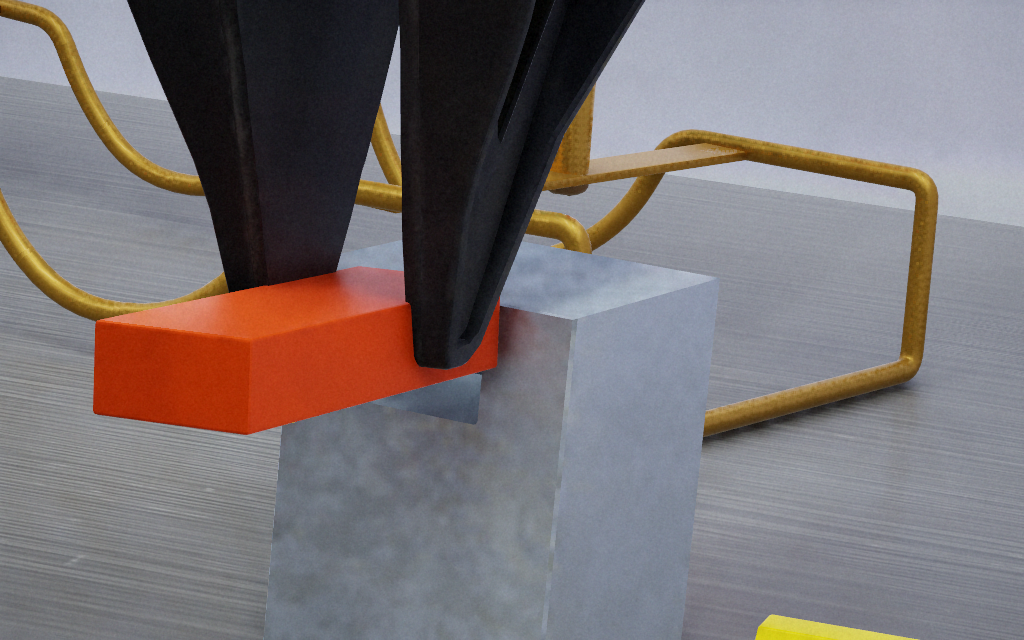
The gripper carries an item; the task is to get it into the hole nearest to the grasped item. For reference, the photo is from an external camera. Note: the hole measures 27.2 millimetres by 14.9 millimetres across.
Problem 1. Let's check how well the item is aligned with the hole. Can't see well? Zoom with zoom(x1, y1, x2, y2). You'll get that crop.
zoom(200, 0, 740, 540)
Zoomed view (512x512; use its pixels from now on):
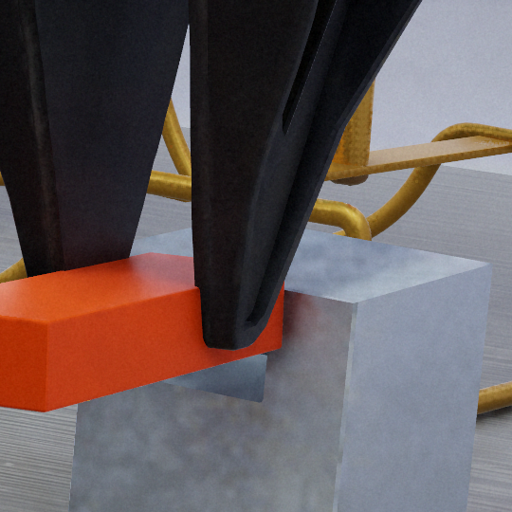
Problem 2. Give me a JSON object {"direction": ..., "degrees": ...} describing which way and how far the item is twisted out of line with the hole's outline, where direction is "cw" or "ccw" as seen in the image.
{"direction": "ccw", "degrees": 4}
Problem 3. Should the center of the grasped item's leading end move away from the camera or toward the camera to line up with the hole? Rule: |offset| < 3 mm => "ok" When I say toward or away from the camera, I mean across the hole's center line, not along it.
away
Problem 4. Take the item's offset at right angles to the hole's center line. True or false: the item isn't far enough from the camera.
True
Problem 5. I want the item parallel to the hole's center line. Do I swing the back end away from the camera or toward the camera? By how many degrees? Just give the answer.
away, 1°
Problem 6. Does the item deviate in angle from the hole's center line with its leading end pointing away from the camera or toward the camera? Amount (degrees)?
away, 1°
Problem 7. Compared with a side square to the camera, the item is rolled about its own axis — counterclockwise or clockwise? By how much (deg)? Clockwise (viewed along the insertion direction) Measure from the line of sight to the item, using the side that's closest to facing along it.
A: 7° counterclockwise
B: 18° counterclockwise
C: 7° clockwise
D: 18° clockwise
D
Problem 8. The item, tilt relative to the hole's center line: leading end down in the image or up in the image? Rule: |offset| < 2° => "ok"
ok
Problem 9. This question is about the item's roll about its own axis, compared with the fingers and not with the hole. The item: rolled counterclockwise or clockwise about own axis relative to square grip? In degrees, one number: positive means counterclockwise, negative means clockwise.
0
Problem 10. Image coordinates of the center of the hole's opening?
[195, 345]
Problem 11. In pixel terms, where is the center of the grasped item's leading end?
[215, 299]
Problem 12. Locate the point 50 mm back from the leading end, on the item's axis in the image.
[62, 336]
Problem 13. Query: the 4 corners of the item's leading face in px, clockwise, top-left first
[149, 251], [286, 267], [283, 348], [146, 331]
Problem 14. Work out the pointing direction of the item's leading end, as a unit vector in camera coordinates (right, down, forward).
[0.45, -0.11, 0.88]
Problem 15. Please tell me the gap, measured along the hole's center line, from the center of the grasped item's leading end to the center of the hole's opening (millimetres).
1.2 mm
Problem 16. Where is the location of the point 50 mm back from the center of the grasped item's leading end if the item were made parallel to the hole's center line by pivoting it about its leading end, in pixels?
[59, 340]
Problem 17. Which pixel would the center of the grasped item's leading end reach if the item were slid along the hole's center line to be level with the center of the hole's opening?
[219, 298]
